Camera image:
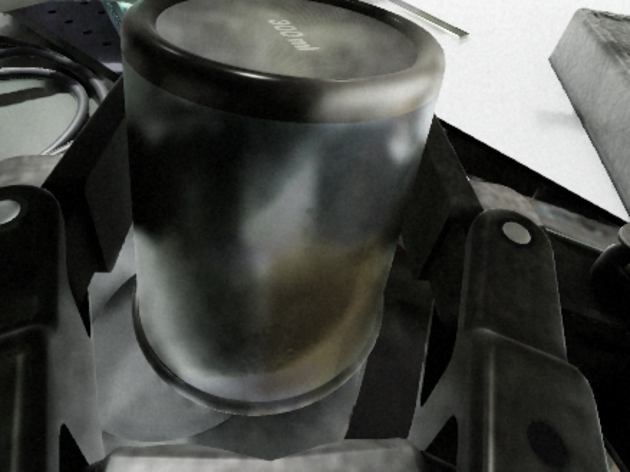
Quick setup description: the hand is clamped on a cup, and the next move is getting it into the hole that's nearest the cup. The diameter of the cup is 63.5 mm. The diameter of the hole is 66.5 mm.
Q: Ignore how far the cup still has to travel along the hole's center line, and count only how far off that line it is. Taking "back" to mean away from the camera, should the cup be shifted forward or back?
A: back
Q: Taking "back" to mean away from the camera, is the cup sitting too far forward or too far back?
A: too far forward
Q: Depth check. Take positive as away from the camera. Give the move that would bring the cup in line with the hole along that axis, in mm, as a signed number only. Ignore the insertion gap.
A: +10.7
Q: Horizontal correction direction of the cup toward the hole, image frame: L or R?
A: L
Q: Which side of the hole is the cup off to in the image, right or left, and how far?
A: Right, 21.2 mm
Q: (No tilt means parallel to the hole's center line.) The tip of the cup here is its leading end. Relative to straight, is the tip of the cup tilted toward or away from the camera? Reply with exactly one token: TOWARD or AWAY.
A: TOWARD
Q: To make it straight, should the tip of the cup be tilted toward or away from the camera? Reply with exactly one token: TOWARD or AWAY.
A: AWAY
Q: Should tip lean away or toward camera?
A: away
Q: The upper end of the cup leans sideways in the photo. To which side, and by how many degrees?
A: Right, 7°
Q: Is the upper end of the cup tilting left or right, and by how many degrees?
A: Right, 7 degrees
